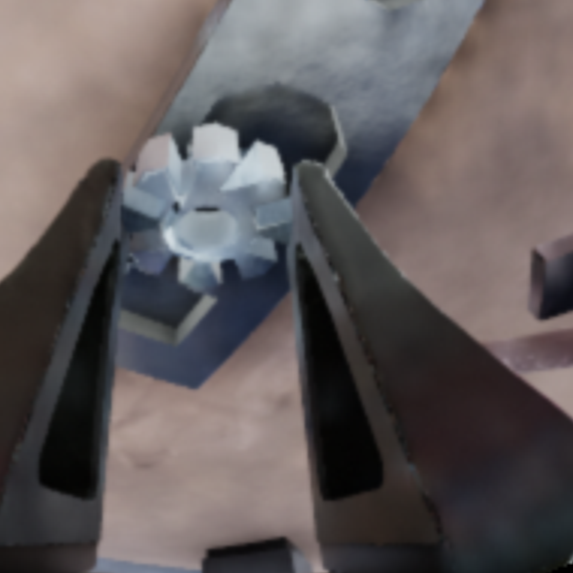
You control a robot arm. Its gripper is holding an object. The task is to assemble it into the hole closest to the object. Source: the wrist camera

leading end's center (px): [206, 191]
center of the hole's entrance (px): [268, 154]
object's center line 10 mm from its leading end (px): [207, 222]
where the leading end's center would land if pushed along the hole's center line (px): [205, 167]
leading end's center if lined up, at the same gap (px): [274, 177]
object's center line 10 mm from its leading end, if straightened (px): [207, 220]
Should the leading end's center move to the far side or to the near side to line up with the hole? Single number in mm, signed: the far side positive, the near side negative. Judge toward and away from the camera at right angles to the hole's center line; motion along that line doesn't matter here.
-1
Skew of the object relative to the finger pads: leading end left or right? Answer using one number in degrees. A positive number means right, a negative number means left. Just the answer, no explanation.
-1
